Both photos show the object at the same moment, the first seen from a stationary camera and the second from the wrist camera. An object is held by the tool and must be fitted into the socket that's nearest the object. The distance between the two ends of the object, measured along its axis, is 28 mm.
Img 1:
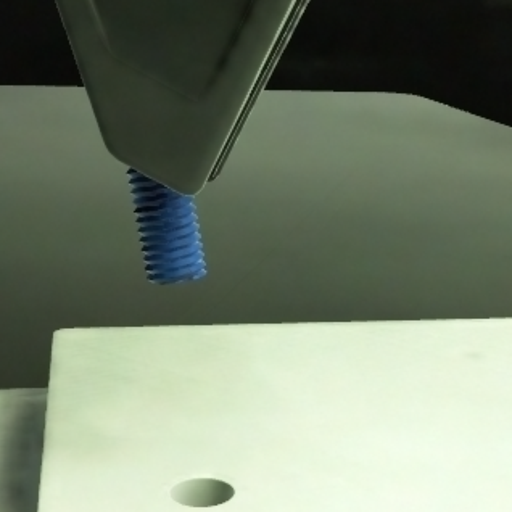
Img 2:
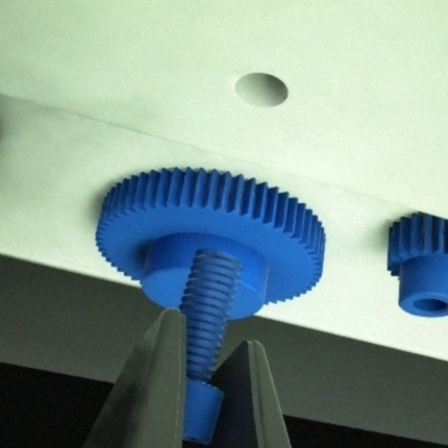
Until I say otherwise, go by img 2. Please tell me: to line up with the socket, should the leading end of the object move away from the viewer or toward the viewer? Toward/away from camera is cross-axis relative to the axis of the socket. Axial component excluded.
Toward

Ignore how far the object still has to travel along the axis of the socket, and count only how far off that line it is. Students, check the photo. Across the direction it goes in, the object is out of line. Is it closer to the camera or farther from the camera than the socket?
Farther

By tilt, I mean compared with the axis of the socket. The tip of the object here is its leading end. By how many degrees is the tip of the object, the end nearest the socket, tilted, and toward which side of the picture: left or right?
7° to the right

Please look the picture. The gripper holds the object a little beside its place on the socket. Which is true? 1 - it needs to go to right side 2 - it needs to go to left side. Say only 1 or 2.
1

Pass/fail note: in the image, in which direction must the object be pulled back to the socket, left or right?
Right

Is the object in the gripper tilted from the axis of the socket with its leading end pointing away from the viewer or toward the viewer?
Toward

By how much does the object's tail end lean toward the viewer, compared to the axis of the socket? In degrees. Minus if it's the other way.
-8
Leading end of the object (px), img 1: [177, 277]
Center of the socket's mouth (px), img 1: [201, 491]
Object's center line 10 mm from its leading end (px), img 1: [163, 203]
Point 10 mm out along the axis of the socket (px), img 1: [202, 426]
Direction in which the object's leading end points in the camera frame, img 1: [0.13, 0.95, 0.29]
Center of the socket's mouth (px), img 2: [261, 91]
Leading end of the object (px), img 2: [219, 258]
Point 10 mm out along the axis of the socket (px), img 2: [253, 139]
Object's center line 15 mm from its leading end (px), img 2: [193, 349]
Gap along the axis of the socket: 31.2 mm
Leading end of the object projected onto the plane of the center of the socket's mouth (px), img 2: [245, 99]
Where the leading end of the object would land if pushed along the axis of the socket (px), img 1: [178, 487]
